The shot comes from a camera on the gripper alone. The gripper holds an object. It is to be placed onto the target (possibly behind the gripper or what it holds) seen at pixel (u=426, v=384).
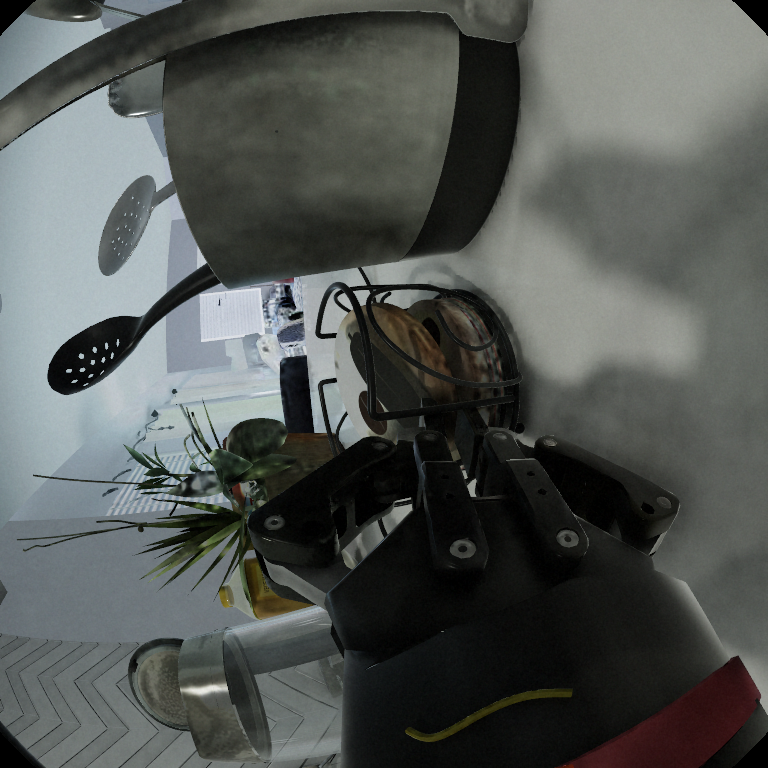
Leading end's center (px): (393, 388)
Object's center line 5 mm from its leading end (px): (386, 391)
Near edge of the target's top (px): (474, 377)
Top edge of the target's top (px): (413, 302)
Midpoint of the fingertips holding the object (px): (443, 417)
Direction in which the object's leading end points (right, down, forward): [0.78, -0.31, 0.54]
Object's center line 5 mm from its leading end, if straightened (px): (385, 389)
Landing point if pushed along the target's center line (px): (425, 383)
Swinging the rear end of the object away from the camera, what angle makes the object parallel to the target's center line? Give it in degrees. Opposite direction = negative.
12.5
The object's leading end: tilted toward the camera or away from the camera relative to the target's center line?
Away
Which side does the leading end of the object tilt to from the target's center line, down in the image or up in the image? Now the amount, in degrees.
11.6° up
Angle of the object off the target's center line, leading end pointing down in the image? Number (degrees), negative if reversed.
-11.6
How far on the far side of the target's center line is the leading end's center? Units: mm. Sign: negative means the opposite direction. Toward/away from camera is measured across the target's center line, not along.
1
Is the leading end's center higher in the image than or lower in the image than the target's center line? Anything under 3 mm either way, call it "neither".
neither
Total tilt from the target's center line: 17.0°
